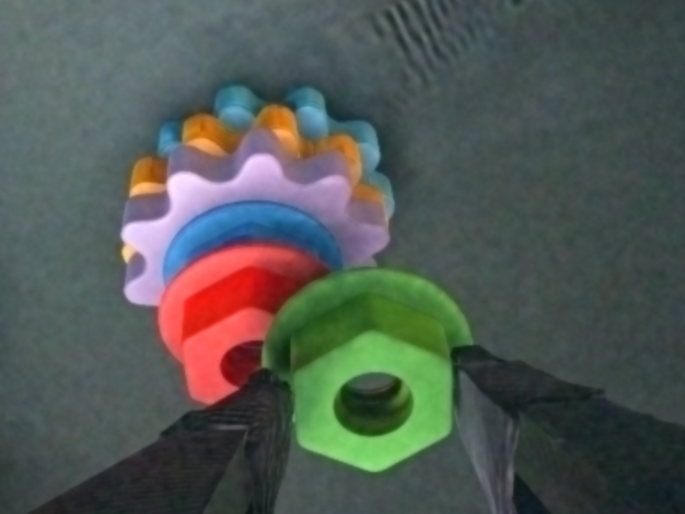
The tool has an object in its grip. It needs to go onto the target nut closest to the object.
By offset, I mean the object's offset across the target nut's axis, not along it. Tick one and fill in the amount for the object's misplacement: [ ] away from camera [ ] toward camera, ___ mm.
Toward camera, 6 mm
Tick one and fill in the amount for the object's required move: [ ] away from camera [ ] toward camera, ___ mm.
Away from camera, 6 mm
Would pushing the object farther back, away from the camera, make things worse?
No
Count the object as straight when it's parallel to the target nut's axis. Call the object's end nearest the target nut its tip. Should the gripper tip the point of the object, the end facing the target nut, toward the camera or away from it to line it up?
Toward the camera
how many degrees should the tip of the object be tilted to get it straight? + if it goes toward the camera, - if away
+11°
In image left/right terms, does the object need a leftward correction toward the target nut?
Yes
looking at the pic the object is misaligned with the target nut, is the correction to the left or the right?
to the left
